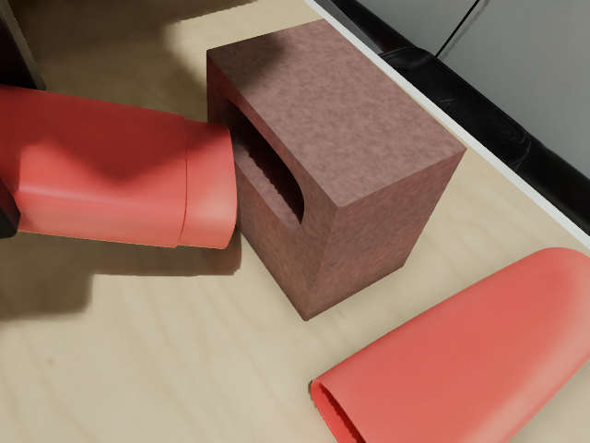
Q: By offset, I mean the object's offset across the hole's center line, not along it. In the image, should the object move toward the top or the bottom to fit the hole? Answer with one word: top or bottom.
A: top
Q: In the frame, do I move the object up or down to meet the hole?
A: up
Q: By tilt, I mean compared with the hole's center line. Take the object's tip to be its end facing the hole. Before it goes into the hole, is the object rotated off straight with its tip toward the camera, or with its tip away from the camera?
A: It's rotated with its tip toward the camera.
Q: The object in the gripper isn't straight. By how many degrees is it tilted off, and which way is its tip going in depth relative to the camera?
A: 5°, tip toward the camera
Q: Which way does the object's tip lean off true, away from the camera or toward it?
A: Toward
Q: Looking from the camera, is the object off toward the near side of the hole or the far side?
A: Far side
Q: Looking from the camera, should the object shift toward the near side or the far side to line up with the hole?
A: Near side
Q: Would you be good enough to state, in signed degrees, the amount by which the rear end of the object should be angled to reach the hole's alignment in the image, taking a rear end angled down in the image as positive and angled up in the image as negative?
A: +29°
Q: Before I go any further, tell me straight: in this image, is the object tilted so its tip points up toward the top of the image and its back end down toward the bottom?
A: No
